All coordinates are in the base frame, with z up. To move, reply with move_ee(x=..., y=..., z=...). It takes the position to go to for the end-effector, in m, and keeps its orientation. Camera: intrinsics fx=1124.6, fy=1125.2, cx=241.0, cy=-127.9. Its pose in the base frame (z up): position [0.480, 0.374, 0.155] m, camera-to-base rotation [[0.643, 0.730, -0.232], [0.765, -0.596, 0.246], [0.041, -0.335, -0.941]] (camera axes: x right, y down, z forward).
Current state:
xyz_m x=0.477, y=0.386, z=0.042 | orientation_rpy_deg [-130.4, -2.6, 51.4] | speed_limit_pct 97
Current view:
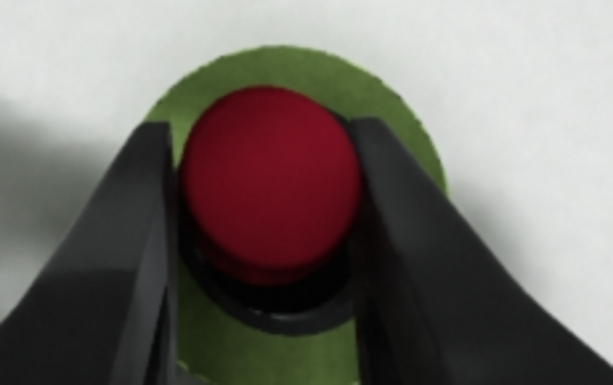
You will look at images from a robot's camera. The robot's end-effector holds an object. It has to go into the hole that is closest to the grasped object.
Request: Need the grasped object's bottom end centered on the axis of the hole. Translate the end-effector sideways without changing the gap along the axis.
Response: move_ee(x=0.480, y=0.387, z=0.042)
